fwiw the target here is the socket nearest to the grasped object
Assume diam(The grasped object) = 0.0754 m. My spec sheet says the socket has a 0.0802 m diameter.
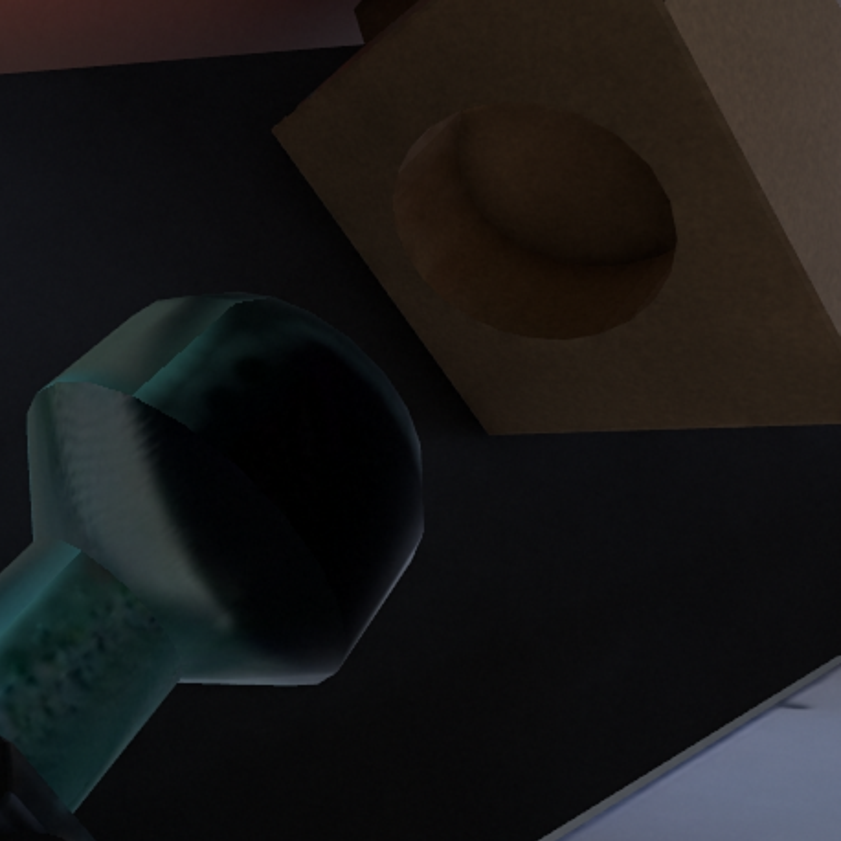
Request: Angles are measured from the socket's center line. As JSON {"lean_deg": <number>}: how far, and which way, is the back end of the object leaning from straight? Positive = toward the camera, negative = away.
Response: {"lean_deg": 12}

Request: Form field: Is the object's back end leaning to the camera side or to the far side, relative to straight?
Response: The back end leans 12° to the camera side.

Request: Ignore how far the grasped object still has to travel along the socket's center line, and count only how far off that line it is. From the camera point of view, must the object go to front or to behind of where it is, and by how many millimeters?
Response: To behind, 26 mm
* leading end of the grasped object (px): [279, 420]
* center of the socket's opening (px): [515, 233]
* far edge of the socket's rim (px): [448, 303]
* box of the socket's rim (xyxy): [392, 102, 677, 339]
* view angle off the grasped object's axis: 53 deg
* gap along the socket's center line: 108 mm
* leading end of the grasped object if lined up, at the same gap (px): [291, 489]
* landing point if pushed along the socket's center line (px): [532, 144]
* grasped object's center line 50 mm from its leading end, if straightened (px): [124, 588]
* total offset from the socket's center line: 29 mm
